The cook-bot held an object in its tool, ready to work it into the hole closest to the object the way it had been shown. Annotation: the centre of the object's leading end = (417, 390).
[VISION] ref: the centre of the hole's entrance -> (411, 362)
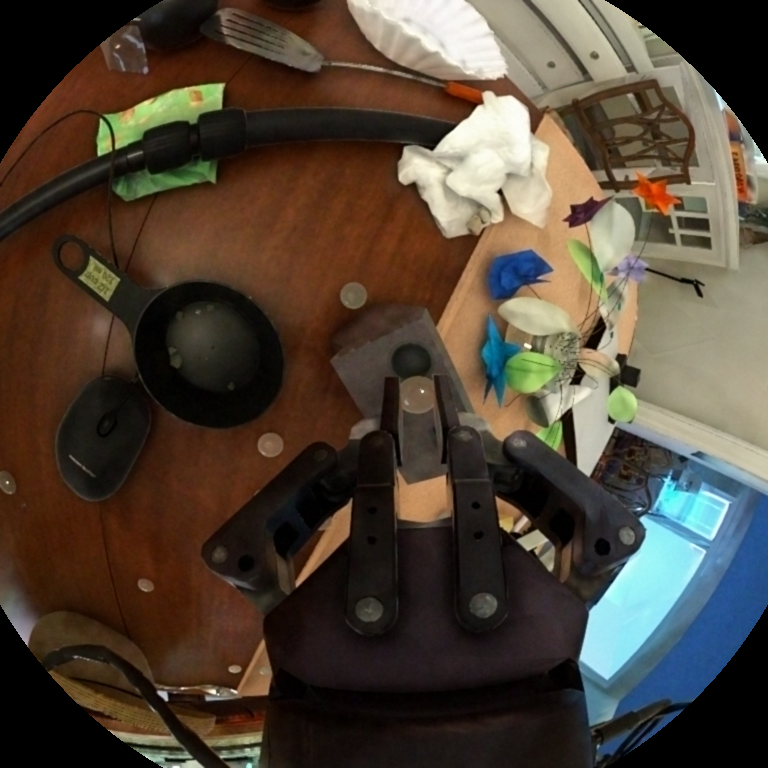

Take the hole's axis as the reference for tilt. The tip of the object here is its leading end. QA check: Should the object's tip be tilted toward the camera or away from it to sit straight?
The tip should be tilted 6° away from the camera.
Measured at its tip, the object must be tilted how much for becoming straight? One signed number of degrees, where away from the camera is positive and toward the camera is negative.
+6°
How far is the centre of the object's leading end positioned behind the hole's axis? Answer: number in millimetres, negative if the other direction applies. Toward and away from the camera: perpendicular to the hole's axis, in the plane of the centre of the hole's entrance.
4.4
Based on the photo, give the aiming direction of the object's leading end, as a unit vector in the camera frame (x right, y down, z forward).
[0.06, -0.57, 0.82]
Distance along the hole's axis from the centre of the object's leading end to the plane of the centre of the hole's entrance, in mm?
20.1 mm
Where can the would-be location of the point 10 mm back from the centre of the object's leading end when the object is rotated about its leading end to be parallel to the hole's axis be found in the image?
(414, 400)
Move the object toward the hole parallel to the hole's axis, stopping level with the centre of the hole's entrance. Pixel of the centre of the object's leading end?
(421, 373)
